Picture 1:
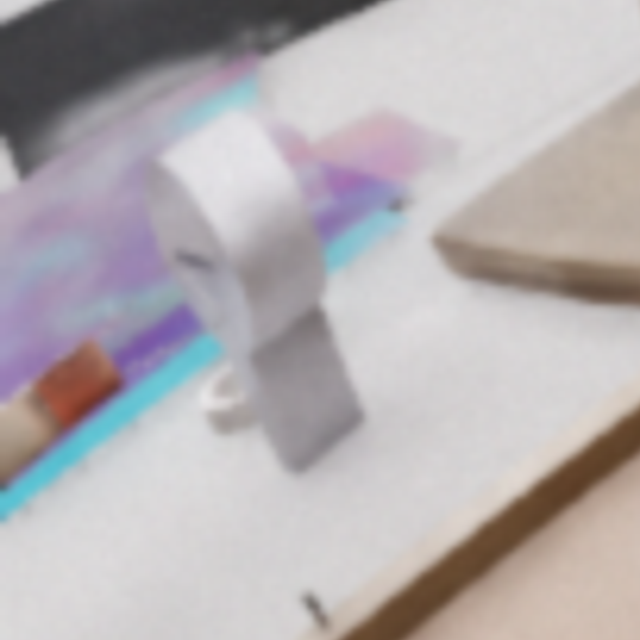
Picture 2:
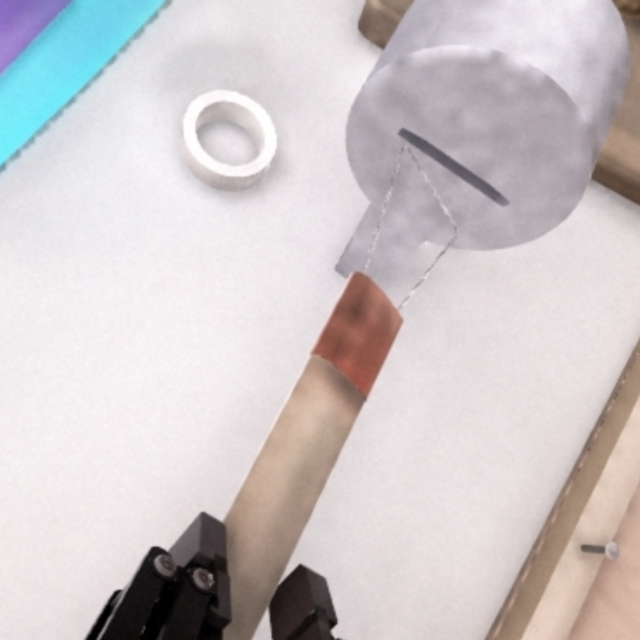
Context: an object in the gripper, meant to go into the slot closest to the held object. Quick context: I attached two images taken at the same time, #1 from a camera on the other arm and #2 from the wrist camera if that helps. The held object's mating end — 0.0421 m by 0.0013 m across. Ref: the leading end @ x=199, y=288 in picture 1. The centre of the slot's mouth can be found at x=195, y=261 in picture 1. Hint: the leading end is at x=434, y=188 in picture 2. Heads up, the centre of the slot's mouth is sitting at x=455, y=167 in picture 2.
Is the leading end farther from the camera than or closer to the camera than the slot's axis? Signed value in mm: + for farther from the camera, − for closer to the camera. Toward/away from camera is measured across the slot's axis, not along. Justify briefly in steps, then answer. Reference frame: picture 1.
Picture 1: leading end at x=199, y=288, slot at x=195, y=261
Picture 2: leading end at x=434, y=188, slot at x=455, y=167
Let g be the gap along the axis, d the offset away from picture 1's camera, and s the offset downward in picture 1
s ≈ 9.2 mm
In picture 1 it looks 3.7 mm out along the axis: 0.96 g + 0.29 d = 3.7
In picture 2 it looks -3.3 mm across the axis (right is positive): -1.0 d + 0.06 s = -3.3
Solving: g = 2.7 mm, d = 3.9 mm
So: 3.9

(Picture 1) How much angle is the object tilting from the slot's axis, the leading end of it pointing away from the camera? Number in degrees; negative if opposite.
0

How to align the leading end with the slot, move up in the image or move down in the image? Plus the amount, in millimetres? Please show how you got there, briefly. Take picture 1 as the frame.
Leading end at x=199, y=288, slot at x=195, y=261
Gap along the axis ≈ 2.7 mm
Pushed straight in, it lands at x=204, y=284
Its miss has a component of 24.5 px down in the image
Scale that way ≈ 2.66 px/mm
Offset = 24.5 / 2.66 = 9.2 mm
So: 9.2 mm up

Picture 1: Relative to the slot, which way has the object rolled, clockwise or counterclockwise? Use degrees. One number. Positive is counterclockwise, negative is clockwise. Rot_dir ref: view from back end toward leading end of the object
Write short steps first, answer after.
Across its leading end, its midline runs from x=173, y=259 to x=226, y=318
Matched to the slot, that would run from x=181, y=281 to x=219, y=295
So it's rolled about 29° clockwise
So: -29

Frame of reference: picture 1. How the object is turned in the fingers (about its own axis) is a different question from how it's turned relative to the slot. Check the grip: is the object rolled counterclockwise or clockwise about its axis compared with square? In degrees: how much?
18 deg clockwise

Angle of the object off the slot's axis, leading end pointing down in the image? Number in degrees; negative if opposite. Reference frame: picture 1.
-1
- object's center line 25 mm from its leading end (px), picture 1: x=153, y=324
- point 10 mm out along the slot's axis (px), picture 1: x=176, y=275
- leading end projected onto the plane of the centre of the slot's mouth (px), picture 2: x=437, y=183
